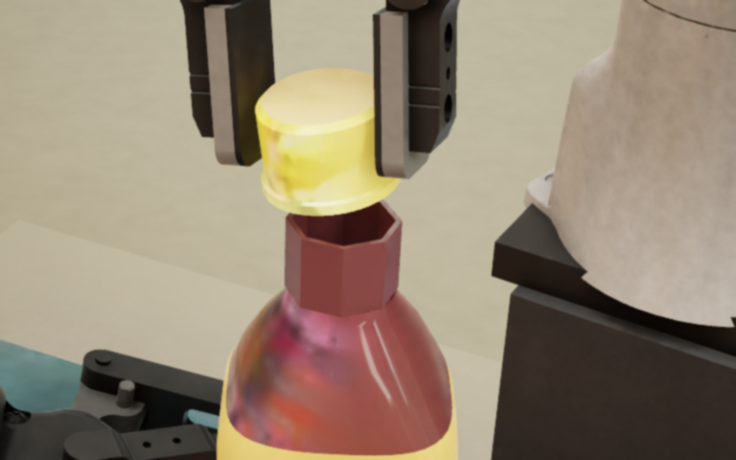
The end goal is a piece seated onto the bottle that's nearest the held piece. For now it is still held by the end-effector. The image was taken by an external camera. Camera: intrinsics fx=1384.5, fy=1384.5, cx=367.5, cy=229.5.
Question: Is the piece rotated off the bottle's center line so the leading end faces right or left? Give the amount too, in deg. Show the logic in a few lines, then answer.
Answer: Leading end at [332, 179]
20 mm back along its center line: [321, 105]
If it were straight, that would be at [334, 103]
The difference has a component of 13.0 px left
At about 4.39 px/mm, that's 13.0 / 4.39 = 3.0 mm
Its top leans asin(3.0 / 20) = 9° that way, so its leading end points right
So: Right, 9 degrees
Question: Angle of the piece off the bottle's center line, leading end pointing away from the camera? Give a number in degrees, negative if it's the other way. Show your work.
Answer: If it were straight, the piece would be seen about 61° from end-on
It's seen about 59° from end-on
Its top leans 61 - 59 = 2° towards the camera, so its leading end points away from the camera
So: 2
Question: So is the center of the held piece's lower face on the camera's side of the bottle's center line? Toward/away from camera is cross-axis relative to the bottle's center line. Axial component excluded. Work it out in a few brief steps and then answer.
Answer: Leading end at [332, 179], bottle at [343, 218]
Gap along the axis ≈ 9.9 mm
Pushed straight on, it lands at [330, 216]
Its miss has a component of 1.9 px away from the camera
Scale that way ≈ 2.12 px/mm
Offset = 1.9 / 2.12 = 0.9 mm
So: No
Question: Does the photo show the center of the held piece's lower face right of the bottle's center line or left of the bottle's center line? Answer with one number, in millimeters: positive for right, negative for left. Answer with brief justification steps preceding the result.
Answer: Leading end at [332, 179], bottle at [343, 218]
Gap along the axis ≈ 9.9 mm
Pushed straight on, it lands at [330, 216]
Its miss has a component of 13.1 px left
Scale that way ≈ 4.18 px/mm
Offset = 13.1 / 4.18 = 3.1 mm
So: -3.1
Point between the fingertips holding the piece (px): [324, 135]
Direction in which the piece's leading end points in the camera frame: [0.10, 0.83, 0.55]
